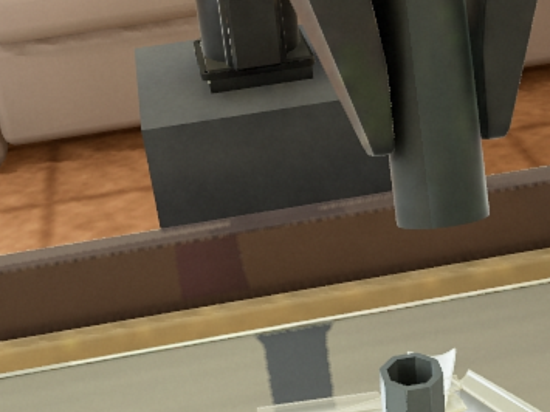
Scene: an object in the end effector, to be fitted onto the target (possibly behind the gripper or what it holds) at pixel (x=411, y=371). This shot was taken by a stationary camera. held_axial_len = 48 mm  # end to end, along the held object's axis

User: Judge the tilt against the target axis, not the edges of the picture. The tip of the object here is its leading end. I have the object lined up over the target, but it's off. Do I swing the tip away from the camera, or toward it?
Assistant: Away from the camera.
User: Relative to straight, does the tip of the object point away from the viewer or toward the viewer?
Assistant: toward
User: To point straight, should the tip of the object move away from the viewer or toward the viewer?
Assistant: away
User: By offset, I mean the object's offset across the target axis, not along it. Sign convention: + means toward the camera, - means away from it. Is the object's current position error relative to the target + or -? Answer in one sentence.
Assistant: The error is -.
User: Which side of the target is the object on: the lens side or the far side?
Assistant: the far side
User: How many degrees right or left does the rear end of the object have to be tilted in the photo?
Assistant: 4° right.
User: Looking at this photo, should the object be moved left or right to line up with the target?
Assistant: It should be moved left.
